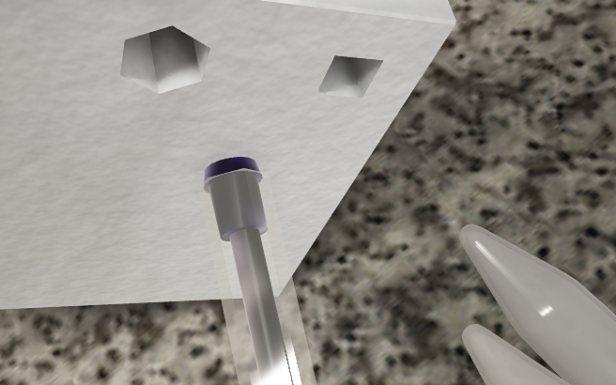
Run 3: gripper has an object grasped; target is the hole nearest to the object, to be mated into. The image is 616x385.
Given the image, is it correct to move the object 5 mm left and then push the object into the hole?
Not yet. Tilt the object's tail end 14 degrees toward the camera, pivoting on its leading end. Then make that move, and push it straight in.
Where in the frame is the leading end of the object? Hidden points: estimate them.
(229, 166)
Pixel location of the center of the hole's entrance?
(165, 61)
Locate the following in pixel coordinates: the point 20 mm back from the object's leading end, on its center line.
(267, 339)
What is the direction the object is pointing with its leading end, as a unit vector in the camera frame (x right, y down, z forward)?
[-0.22, -0.96, 0.16]
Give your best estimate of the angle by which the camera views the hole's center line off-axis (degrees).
46 degrees
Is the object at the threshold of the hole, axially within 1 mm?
No
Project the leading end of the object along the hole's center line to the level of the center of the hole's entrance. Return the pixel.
(206, 51)
